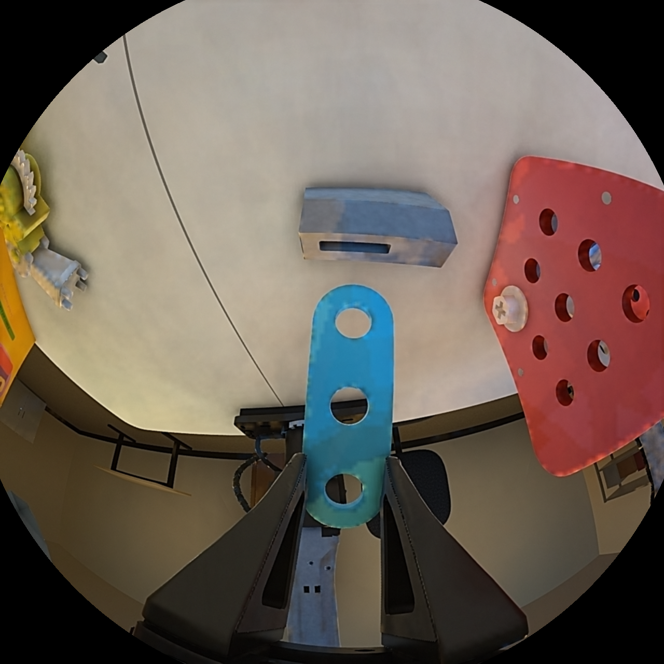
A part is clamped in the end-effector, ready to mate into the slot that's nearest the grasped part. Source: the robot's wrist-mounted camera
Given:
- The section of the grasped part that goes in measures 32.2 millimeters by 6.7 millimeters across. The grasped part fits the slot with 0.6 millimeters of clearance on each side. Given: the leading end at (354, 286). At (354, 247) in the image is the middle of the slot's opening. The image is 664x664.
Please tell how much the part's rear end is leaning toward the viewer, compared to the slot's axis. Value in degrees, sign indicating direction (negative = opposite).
+0.7
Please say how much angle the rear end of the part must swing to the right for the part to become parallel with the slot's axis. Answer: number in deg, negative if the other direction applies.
+0.9
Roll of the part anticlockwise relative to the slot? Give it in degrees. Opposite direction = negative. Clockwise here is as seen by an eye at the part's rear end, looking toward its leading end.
+0.9
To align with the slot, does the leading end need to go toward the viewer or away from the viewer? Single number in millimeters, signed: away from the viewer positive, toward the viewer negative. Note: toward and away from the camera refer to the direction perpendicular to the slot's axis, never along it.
-5.0
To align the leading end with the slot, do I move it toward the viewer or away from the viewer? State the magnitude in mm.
Toward, 5.0 mm
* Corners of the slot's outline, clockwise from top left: (318, 240), (391, 244), (388, 254), (319, 250)
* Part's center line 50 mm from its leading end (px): (349, 400)
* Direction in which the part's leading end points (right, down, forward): [0.06, -0.95, 0.30]
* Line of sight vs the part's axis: 62.1 degrees
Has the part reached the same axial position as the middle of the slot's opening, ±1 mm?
No
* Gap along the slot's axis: 18.8 mm
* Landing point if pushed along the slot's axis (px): (354, 253)
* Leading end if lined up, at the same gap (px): (354, 281)
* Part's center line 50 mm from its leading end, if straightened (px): (351, 400)
